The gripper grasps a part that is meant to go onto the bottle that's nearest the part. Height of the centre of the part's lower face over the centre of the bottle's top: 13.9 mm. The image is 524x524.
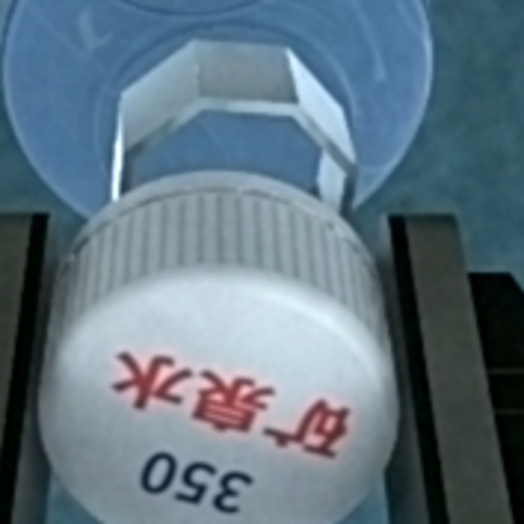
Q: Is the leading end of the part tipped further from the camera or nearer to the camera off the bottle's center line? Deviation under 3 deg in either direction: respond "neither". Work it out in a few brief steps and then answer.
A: If it were straight, the part would be seen about 38° from end-on
It's seen about 37° from end-on
Its back end leans 38 - 37 = 1° nearer to the camera, so its leading end points further from the camera
Final answer: neither
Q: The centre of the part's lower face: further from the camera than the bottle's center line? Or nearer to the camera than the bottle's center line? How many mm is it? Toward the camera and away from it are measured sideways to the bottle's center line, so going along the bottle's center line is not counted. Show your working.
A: Leading end at [217, 311], bottle at [234, 203]
Gap along the axis ≈ 13.9 mm
Pushed straight on, it lands at [209, 230]
Its miss has a component of 24.2 px further from the camera
Scale that way ≈ 7.69 px/mm
Offset = 24.2 / 7.69 = 3.1 mm
Final answer: 3.1 mm further
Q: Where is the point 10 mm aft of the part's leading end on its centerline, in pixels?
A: [217, 377]
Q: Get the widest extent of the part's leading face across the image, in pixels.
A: 329
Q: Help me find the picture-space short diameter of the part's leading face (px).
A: 271
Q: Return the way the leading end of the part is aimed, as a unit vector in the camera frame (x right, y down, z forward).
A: [0.02, -0.39, 0.92]
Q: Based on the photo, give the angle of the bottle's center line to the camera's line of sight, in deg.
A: 34
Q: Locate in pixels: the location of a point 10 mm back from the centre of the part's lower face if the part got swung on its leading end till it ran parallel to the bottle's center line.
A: [223, 379]
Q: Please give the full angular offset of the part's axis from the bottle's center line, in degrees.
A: 3
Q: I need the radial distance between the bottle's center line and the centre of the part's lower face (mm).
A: 4.4
